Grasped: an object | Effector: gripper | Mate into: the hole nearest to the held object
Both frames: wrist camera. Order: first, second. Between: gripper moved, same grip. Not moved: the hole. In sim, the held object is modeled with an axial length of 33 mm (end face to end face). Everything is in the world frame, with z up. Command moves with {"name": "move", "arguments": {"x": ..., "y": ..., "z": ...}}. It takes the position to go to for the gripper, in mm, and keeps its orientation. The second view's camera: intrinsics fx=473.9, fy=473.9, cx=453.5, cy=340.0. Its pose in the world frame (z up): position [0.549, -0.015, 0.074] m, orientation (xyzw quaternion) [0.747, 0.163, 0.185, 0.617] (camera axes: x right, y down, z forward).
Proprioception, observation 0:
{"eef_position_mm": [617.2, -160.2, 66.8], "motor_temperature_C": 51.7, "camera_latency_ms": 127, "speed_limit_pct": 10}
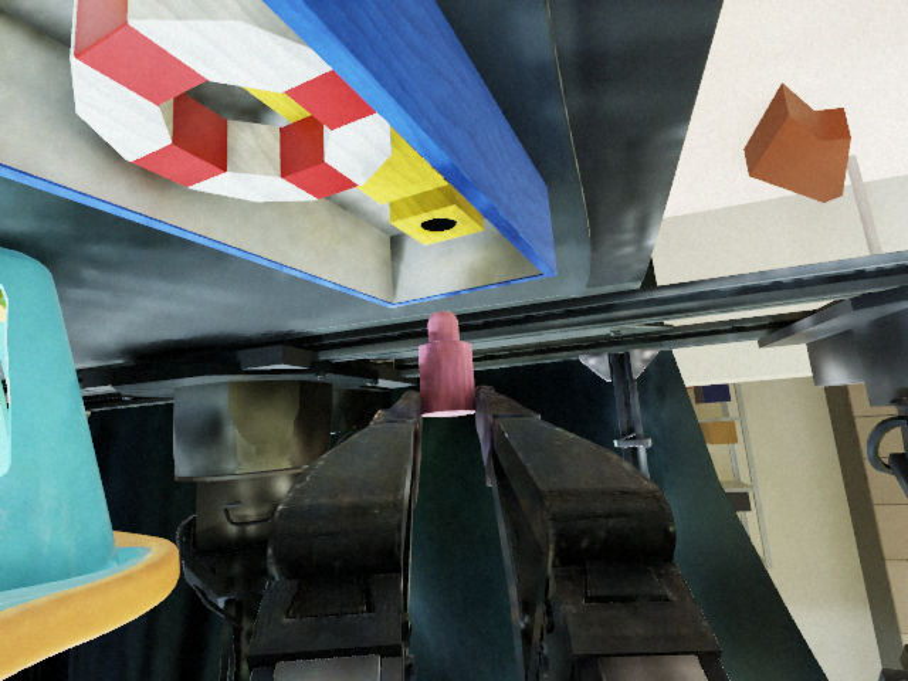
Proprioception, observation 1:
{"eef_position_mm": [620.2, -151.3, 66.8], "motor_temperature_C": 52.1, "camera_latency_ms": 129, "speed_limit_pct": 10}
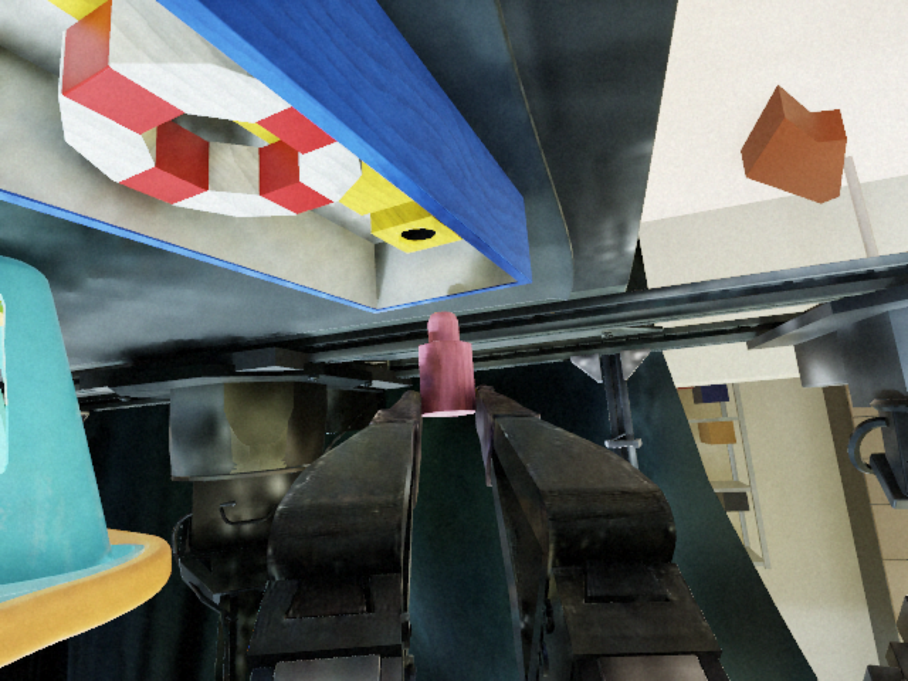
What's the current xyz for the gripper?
[620.2, -151.3, 66.8]
